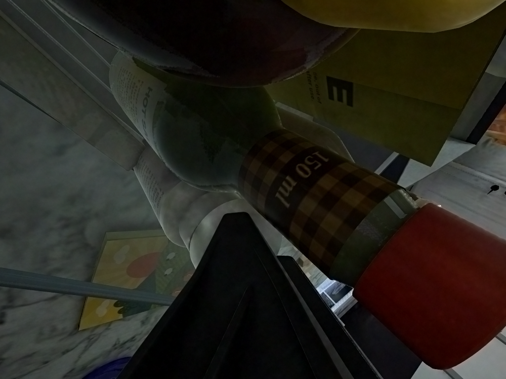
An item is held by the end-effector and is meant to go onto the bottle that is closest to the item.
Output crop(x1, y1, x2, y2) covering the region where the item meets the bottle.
crop(150, 160, 280, 290)
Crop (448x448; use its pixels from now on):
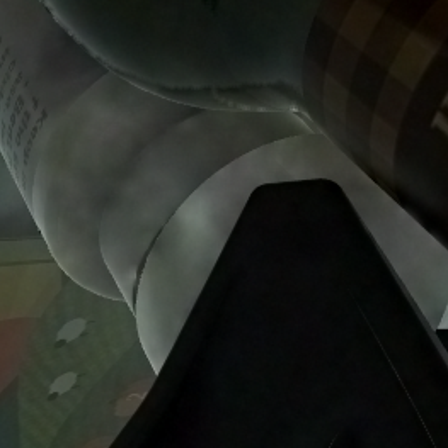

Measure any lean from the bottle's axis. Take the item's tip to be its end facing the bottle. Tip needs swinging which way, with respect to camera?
Toward the camera.

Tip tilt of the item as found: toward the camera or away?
As found, the tip is tilted 9° away from the camera.

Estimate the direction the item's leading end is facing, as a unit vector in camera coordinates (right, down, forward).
[-0.53, -0.40, 0.75]

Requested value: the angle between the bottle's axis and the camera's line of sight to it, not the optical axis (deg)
54 deg

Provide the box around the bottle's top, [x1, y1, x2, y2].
[134, 150, 358, 350]

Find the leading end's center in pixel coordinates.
[282, 267]

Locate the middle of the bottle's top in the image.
[255, 254]

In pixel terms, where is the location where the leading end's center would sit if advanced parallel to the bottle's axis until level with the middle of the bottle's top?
[266, 246]

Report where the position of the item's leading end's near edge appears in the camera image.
[210, 172]

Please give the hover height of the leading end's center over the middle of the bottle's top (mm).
5.0 mm
